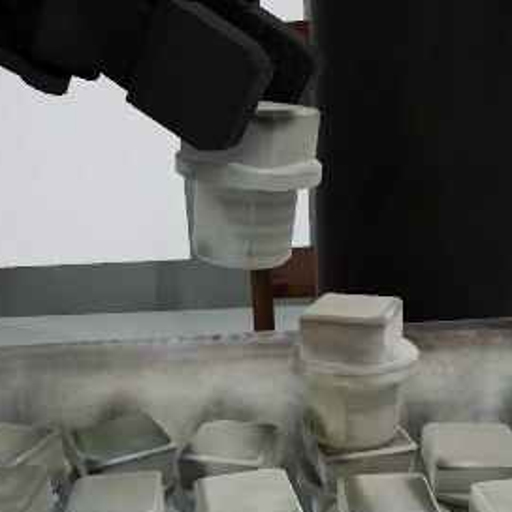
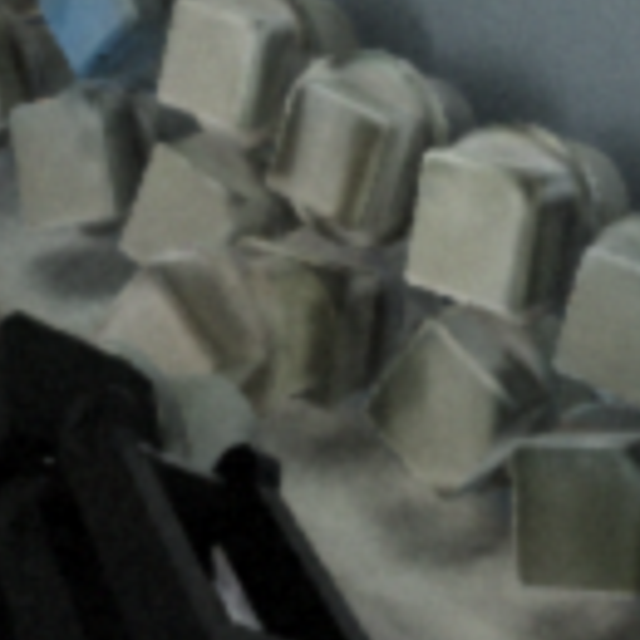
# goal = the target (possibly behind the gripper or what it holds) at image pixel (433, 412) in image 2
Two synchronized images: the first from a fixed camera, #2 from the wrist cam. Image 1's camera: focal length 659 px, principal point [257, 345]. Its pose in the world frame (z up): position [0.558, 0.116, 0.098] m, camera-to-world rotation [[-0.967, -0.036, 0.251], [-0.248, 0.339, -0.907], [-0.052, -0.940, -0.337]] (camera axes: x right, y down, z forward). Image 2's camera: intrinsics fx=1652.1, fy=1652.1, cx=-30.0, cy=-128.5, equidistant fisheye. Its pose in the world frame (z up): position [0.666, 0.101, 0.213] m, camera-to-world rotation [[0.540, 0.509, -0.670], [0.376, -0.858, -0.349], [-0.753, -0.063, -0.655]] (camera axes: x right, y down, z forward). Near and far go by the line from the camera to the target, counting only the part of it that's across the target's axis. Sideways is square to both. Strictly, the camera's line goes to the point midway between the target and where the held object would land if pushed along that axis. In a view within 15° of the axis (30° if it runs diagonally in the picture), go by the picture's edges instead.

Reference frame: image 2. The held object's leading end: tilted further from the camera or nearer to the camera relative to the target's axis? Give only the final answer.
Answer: nearer

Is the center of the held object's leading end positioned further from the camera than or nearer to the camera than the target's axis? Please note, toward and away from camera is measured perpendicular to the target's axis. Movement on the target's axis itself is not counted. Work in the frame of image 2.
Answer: further

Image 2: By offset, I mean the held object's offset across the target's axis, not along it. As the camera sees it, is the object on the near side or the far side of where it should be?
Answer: the far side

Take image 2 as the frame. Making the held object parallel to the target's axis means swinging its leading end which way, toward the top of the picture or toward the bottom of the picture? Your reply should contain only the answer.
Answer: up

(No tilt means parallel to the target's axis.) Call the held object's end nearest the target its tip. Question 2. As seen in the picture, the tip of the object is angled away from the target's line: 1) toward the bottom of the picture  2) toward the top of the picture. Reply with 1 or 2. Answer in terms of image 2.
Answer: 1

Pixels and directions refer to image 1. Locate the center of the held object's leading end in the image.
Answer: [241, 255]

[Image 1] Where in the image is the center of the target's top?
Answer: [230, 436]

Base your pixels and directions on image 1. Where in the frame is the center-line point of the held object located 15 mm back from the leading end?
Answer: [247, 179]

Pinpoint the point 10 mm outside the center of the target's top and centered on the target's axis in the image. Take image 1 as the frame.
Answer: [227, 395]

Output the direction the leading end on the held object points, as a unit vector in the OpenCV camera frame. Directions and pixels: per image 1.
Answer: [-0.08, 0.90, 0.42]

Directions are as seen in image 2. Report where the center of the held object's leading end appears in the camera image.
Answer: [208, 456]

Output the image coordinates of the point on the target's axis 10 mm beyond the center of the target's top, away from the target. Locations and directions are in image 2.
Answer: [390, 427]

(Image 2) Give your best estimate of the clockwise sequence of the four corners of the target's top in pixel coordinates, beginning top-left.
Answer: [426, 316], [518, 412], [440, 507], [354, 411]

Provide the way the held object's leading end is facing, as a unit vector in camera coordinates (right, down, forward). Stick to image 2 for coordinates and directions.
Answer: [0.81, 0.19, 0.56]

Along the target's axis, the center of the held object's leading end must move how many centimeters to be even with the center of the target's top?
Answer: 4.0 cm

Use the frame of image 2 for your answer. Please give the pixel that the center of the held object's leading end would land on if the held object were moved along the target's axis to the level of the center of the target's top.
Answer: [406, 396]

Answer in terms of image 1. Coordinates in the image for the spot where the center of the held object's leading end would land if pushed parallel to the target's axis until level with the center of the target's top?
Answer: [252, 435]

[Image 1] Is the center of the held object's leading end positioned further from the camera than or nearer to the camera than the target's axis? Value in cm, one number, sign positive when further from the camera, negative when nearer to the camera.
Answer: 0.0
